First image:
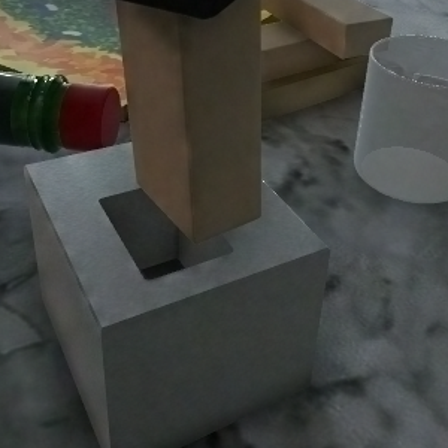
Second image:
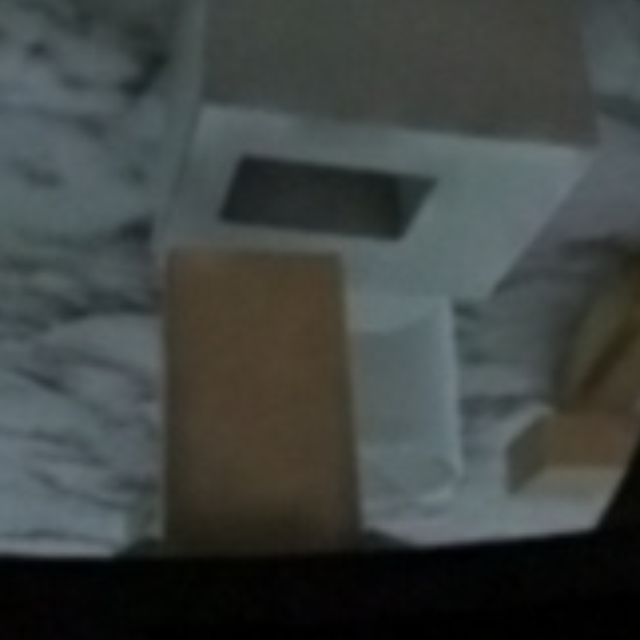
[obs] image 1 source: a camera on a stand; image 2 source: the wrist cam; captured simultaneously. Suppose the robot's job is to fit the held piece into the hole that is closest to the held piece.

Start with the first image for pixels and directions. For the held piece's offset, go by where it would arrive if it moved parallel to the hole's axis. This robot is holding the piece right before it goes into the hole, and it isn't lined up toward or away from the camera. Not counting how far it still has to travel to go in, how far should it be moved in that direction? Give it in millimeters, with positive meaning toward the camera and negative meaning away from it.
-9 mm

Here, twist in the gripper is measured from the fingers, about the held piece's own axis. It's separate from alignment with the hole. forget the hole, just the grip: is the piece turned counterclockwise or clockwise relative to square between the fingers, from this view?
clockwise

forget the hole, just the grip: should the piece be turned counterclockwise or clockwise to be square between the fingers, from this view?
counterclockwise

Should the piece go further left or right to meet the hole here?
left

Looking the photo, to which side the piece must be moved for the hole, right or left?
Left

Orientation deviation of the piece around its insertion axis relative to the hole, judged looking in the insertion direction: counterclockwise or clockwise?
counterclockwise

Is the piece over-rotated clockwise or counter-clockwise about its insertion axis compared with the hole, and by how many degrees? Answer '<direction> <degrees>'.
counter-clockwise 5

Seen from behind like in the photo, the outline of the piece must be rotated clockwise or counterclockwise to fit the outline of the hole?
clockwise

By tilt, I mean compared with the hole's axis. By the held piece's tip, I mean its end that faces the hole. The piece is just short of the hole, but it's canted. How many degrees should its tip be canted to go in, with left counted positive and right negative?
+4°
